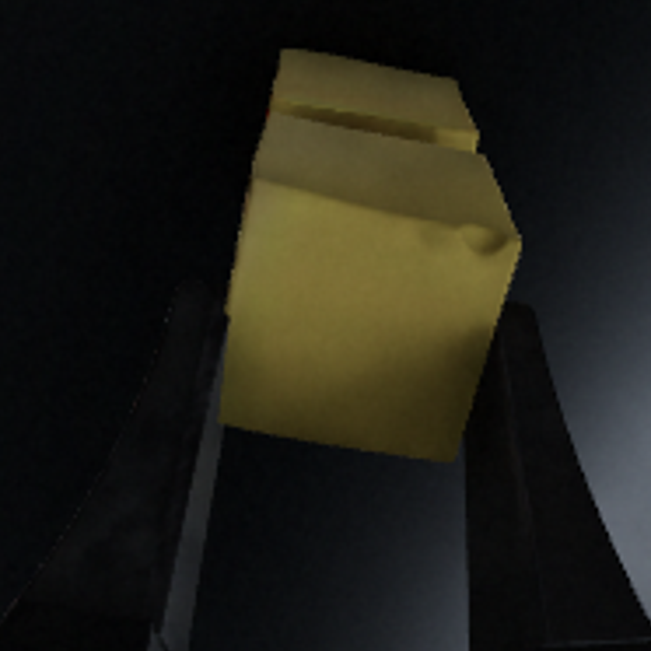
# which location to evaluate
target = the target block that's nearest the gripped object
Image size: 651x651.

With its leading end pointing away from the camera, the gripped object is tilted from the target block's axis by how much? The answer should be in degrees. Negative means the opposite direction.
0
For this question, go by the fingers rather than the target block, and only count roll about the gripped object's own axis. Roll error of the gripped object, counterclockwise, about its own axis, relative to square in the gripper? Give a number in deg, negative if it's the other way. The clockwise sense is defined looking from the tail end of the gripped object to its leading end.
-7
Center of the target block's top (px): [355, 215]
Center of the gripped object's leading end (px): [355, 236]
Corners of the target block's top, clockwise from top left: [270, 95], [482, 135], [434, 324], [233, 288]
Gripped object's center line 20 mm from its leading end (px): [356, 290]
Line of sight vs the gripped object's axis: 22 degrees
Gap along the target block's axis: 8.1 mm
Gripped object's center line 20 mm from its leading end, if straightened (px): [356, 290]
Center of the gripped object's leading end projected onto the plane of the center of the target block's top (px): [355, 217]
